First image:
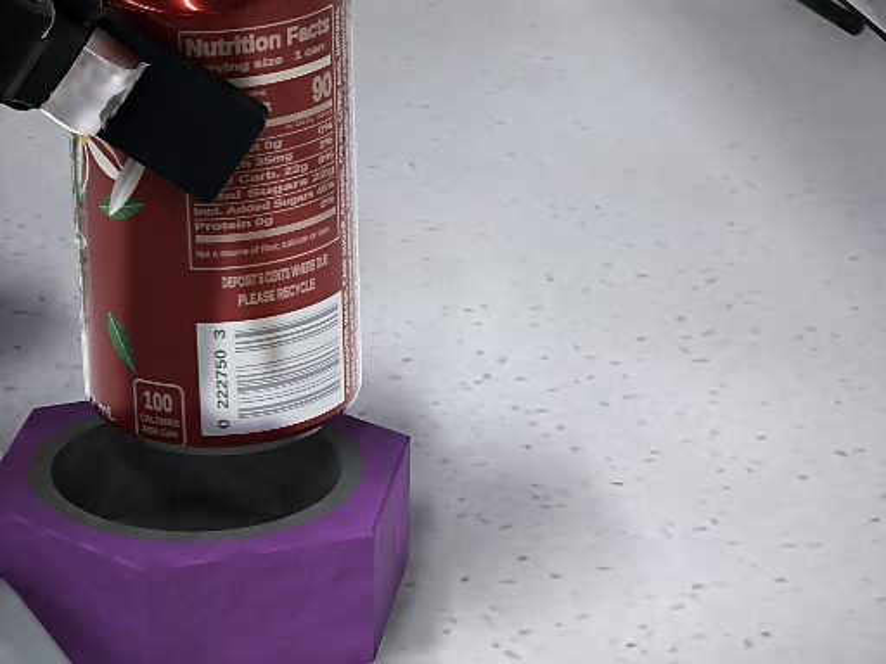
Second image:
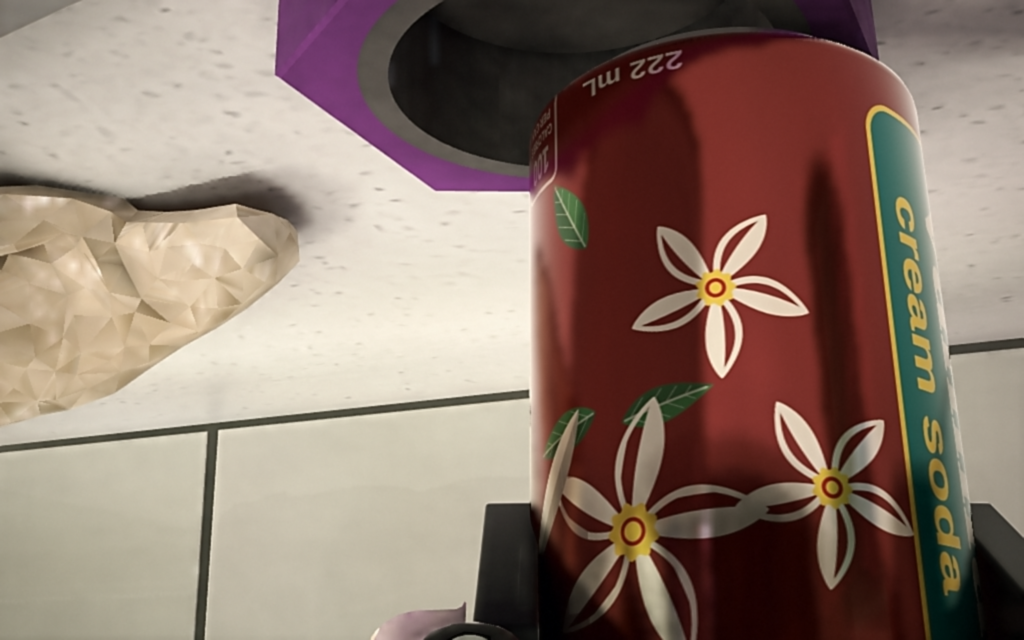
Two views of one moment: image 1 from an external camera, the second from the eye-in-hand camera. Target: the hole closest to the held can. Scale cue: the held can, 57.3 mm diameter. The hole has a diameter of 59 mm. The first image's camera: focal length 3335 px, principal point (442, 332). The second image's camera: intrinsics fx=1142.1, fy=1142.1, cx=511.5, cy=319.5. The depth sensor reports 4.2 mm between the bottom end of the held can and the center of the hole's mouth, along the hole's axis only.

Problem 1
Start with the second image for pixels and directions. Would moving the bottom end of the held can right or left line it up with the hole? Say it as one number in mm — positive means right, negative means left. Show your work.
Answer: Leading end at (715, 112), hole at (582, 81)
Gap along the axis ≈ 4.2 mm
Pushed straight in, it lands at (713, 88)
Its miss has a component of 130.3 px right
Scale that way ≈ 6.58 px/mm
Offset = 130.3 / 6.58 = 19.8 mm
So: -19.8

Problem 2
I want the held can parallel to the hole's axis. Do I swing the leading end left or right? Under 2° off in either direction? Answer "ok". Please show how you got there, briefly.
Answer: Leading end at (715, 112)
50 mm back along its center line: (736, 429)
If it were straight, that would be at (742, 431)
The difference has a component of 6.5 px left
At about 7.32 px/mm, that's 6.5 / 7.32 = 0.9 mm
Its back end leans asin(0.9 / 50) = 1° that way, so its leading end points right
So: ok

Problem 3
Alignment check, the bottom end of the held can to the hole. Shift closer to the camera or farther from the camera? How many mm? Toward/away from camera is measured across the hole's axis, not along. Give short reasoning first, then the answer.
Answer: The second image: leading end at (715, 112), hole at (582, 81)
The first image: leading end at (224, 408), hole at (196, 467)
Let g be the gap along the axis, d the offset away from the second image's camera, and s the offset to the right in the second image
s ≈ 19.8 mm
In the second image it looks 5.8 mm out along the axis: 0.86 g + 0.5 d - 0.03 s = 5.8
In the first image it looks 6.0 mm across the axis (right is positive): 1.0 d + 0.02 s = 6.0
Solving: g = 4.2 mm, d = 5.6 mm
So: closer, 5.6 mm

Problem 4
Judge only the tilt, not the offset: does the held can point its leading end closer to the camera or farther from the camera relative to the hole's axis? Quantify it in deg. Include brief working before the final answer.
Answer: If it were straight, the held can would be seen about 62° from end-on
It's seen about 60° from end-on
Its back end leans 62 - 60 = 2° closer to the camera, so its leading end points farther from the camera
So: farther, 2°
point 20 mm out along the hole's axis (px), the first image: (195, 376)
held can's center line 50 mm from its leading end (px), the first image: (214, 184)
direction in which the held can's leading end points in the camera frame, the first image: [0.02, 0.91, 0.41]
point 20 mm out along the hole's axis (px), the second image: (588, 202)
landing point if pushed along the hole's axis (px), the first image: (225, 426)

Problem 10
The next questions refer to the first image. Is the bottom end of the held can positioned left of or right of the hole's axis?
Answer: right

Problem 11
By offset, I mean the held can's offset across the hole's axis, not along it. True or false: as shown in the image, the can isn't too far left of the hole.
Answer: True

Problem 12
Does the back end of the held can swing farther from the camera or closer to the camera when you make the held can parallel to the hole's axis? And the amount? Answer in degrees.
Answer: farther, 1°
